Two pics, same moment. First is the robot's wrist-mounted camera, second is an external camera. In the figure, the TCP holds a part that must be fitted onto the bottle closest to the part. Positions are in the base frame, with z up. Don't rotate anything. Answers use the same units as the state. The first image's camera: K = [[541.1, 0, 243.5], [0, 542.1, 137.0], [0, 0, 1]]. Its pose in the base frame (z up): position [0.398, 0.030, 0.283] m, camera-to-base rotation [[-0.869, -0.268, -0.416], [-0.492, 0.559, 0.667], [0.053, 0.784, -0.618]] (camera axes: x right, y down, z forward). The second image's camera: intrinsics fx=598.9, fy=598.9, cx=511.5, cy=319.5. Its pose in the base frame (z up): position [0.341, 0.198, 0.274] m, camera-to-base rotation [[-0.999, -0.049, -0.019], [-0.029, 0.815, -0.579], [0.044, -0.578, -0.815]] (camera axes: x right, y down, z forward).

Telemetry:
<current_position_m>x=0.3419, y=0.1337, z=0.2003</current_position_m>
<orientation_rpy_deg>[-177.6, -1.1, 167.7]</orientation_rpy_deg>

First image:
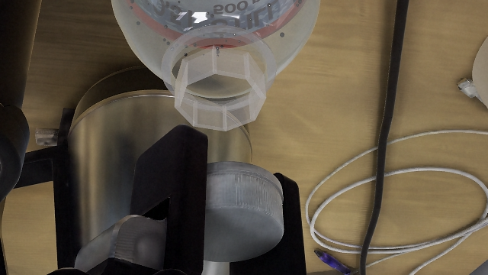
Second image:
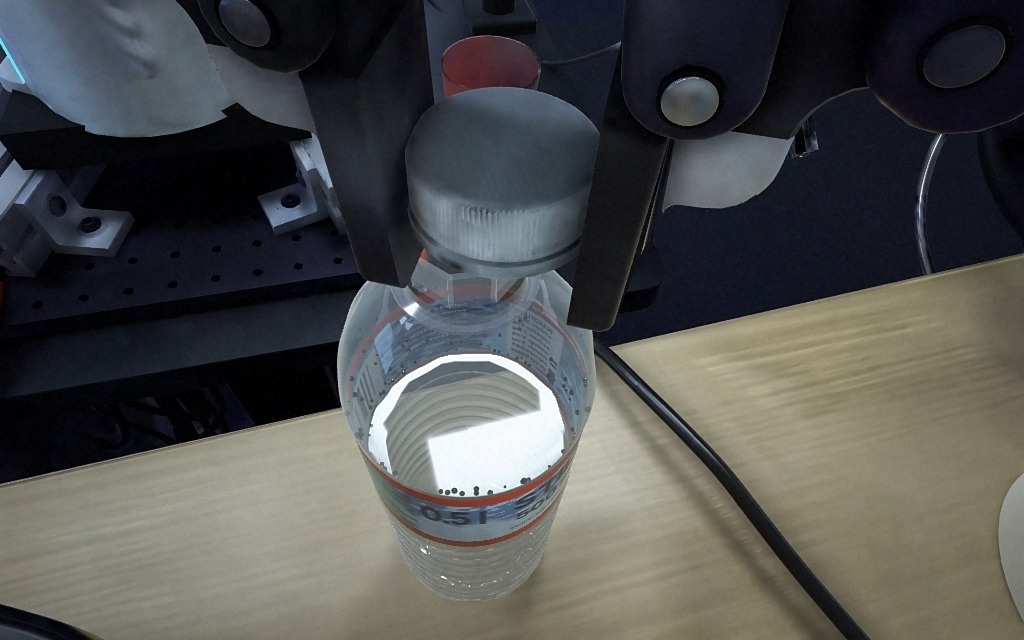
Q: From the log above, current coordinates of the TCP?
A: x=0.3419, y=0.1337, z=0.2003
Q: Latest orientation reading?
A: [-177.6, -1.1, 167.7]
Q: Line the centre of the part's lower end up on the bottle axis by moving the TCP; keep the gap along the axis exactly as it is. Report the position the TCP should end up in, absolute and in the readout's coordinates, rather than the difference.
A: x=0.3492, y=0.1217, z=0.2003
